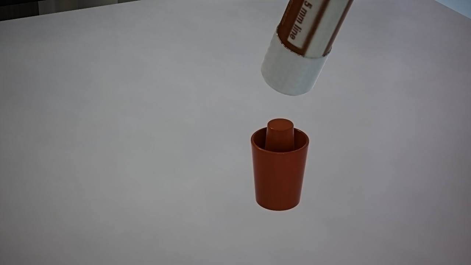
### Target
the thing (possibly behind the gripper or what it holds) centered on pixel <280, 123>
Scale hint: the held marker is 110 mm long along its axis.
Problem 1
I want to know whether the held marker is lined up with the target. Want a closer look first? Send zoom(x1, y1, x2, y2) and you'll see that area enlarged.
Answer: zoom(190, 0, 400, 210)
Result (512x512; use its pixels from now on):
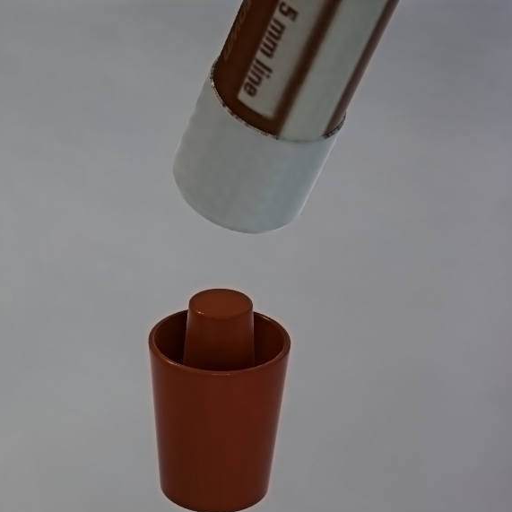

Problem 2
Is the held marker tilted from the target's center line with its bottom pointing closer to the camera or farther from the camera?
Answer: farther

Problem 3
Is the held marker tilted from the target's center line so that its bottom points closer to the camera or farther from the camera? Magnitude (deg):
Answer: farther, 18 deg

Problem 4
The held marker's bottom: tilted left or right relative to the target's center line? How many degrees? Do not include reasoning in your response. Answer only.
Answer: left, 17 deg

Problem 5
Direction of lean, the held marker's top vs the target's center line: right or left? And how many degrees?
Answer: right, 17 deg

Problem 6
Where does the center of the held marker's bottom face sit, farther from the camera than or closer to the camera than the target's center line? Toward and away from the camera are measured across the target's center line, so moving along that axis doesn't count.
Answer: closer

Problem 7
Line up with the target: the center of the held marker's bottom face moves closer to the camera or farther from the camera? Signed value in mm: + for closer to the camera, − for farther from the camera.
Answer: -0.9
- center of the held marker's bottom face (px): (235, 187)
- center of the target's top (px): (220, 302)
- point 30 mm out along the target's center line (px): (227, 89)
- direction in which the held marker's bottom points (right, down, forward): [-0.28, 0.66, 0.70]
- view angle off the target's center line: 63 deg
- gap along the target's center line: 17.1 mm
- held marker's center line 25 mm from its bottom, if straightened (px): (242, 1)
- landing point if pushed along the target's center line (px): (231, 305)
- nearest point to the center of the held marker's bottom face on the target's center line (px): (224, 183)
